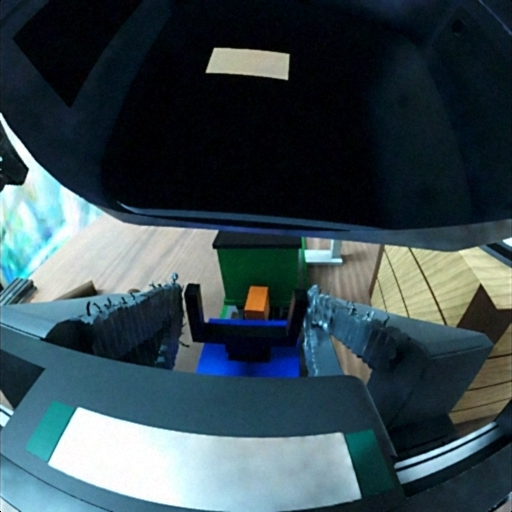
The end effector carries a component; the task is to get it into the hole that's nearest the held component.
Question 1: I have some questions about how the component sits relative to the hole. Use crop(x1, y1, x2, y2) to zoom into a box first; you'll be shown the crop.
crop(190, 240, 310, 360)
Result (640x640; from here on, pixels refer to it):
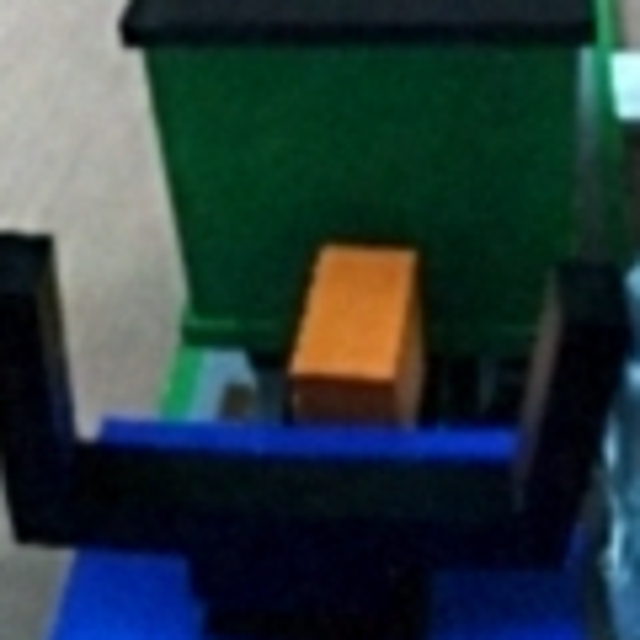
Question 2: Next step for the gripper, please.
Tilt the component's tail end 7° to the left, pivoting on its bottom. Twist it 5° clockwise, as seen from its tail end. Move the component 2.6 mm to the right. Then push it straight in.
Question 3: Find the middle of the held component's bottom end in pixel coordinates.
(288, 585)
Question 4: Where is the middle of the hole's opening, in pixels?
(317, 604)
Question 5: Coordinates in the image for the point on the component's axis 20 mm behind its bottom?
(293, 462)
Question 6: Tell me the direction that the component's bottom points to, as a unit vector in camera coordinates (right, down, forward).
[-0.06, 0.84, 0.55]
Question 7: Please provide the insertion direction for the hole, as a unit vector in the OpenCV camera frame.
[0.07, 0.83, 0.55]
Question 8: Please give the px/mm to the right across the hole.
9.5
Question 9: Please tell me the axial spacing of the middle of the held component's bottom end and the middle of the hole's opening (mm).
3.9
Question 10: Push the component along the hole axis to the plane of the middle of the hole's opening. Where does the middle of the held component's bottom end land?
(292, 605)
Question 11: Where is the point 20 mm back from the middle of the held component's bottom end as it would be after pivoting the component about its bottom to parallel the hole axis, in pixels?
(266, 463)
